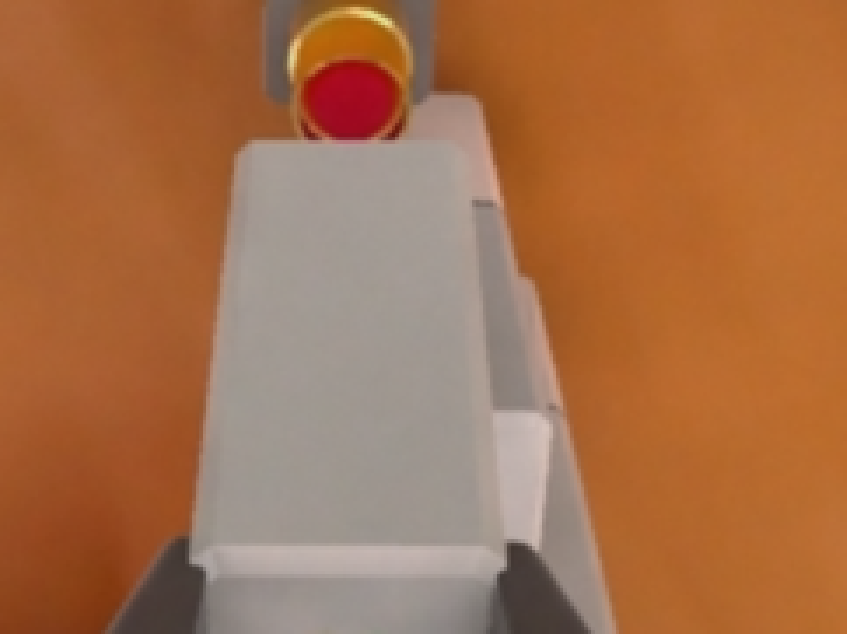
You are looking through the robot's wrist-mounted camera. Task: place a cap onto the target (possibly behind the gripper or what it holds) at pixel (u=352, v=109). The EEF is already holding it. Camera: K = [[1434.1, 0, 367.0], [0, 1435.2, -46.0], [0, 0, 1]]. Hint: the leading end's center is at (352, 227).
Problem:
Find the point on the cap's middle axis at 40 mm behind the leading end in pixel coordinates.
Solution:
(348, 610)
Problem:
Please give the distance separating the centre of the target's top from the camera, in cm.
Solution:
15.8 cm
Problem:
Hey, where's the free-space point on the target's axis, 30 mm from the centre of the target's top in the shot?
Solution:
(355, 255)
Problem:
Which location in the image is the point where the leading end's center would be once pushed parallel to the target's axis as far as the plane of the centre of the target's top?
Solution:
(350, 125)
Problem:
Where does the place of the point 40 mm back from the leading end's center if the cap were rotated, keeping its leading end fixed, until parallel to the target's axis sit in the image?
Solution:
(358, 524)
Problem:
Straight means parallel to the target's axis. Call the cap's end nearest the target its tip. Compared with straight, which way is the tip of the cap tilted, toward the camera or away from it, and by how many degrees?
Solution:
Toward the camera, 12°
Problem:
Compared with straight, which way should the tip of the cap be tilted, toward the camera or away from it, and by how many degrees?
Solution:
Away from the camera, 12°
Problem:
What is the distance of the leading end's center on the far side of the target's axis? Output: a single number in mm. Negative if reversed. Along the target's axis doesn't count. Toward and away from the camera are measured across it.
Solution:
1.9
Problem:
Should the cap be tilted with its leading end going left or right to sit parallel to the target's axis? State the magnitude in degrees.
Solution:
Left, 1 degree
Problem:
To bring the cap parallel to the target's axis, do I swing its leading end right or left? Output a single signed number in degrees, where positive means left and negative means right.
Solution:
1
